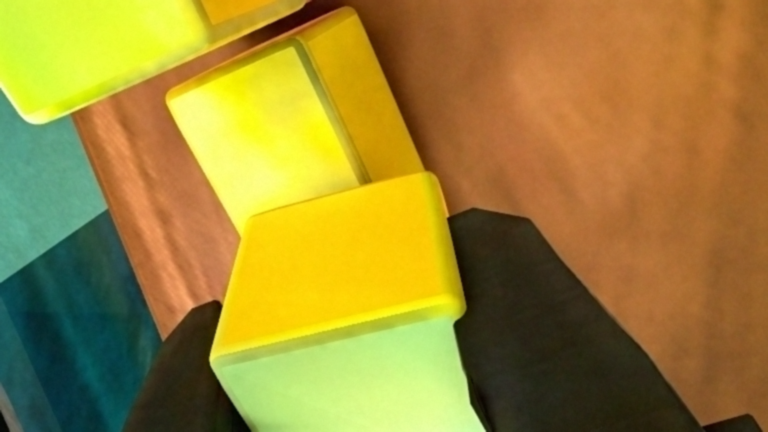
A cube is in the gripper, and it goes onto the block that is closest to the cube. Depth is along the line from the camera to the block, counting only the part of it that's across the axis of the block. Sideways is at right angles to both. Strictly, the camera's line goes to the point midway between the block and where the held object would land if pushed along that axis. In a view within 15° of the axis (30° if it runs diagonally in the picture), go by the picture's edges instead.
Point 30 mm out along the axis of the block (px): [225, 336]
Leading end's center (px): [365, 264]

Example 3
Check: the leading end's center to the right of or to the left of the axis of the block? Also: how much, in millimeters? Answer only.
Right, 11.3 mm
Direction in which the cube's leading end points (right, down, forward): [-0.03, -0.56, 0.83]
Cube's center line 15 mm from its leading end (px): [366, 332]
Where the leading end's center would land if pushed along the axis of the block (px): [379, 238]
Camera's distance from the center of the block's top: 10.7 cm

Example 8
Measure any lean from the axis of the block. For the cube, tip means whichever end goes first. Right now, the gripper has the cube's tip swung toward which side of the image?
Left

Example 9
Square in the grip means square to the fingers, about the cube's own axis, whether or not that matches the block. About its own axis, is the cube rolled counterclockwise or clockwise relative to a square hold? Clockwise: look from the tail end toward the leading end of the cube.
Clockwise

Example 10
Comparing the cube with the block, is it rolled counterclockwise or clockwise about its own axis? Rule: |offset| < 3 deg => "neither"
Clockwise

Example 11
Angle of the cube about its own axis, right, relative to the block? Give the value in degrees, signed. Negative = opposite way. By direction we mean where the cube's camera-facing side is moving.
+9.1
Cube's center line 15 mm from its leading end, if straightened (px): [335, 321]
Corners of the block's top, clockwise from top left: [155, 95], [297, 30], [447, 350], [315, 374]

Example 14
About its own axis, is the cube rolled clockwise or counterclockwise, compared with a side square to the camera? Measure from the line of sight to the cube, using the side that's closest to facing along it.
Counterclockwise
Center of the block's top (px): [307, 228]
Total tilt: 17.7 deg
